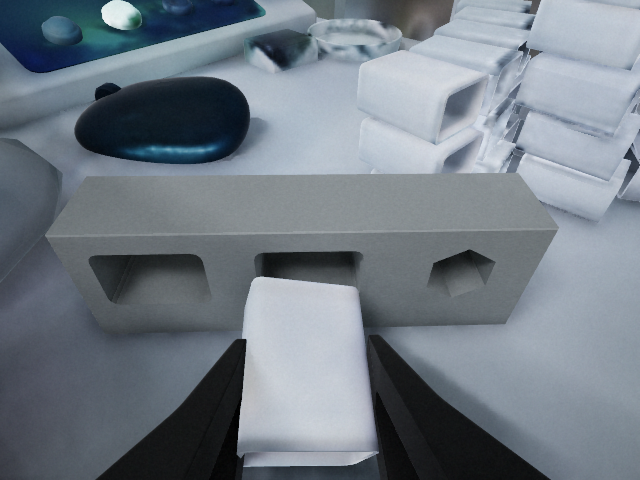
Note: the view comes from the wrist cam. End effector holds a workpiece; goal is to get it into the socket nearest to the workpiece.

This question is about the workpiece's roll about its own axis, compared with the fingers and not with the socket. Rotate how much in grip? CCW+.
+14°

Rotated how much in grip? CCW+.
-14°

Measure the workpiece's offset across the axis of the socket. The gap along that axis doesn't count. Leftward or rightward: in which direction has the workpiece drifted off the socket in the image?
Leftward

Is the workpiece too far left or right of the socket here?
left

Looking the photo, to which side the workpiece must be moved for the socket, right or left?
Right

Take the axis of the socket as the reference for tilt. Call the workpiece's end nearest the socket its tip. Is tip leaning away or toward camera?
toward

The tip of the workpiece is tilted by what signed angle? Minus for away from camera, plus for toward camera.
+11°

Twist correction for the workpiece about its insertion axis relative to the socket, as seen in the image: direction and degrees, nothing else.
counterclockwise 14°

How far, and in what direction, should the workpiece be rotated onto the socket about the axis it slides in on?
14 degrees counterclockwise
